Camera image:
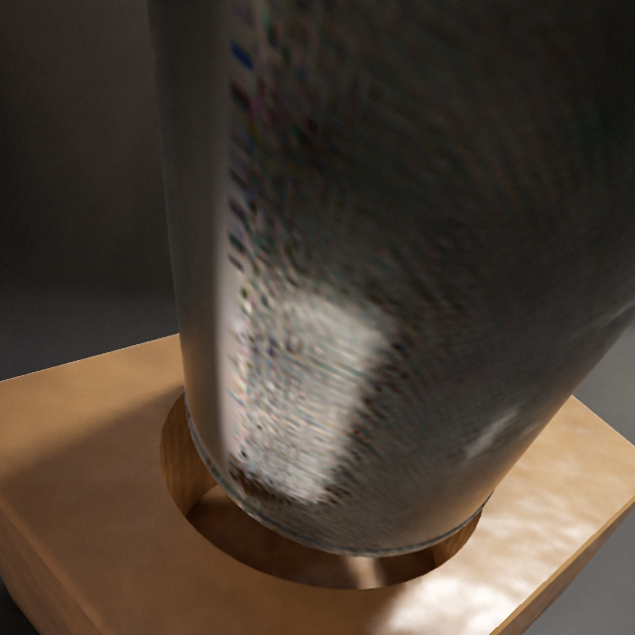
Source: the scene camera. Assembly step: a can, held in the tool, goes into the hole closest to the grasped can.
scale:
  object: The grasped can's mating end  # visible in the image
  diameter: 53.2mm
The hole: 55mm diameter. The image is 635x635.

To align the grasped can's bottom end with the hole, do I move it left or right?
Left
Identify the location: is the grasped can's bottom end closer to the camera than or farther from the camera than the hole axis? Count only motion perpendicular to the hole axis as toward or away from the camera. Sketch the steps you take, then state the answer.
Bottom at [357, 412], hole at [336, 453]
Gap along the axis ≈ 7.6 mm
Pushed straight in, it lands at [350, 443]
Its miss has a component of 13.6 px farther from the camera
Scale that way ≈ 4.05 px/mm
Offset = 13.6 / 4.05 = 3.4 mm
Answer: Farther
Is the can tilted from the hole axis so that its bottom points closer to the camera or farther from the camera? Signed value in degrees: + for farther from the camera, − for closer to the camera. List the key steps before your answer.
If it were straight, the can would be seen about 48° from end-on
It's seen about 36° from end-on
Its top leans 48 - 36 = 12° closer to the camera, so its bottom points farther from the camera
Answer: +12
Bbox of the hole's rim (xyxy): [160, 350, 484, 589]
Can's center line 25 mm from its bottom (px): [394, 310]
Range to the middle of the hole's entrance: 10.7 cm
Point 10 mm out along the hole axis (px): [346, 412]
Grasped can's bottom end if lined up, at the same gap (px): [343, 422]
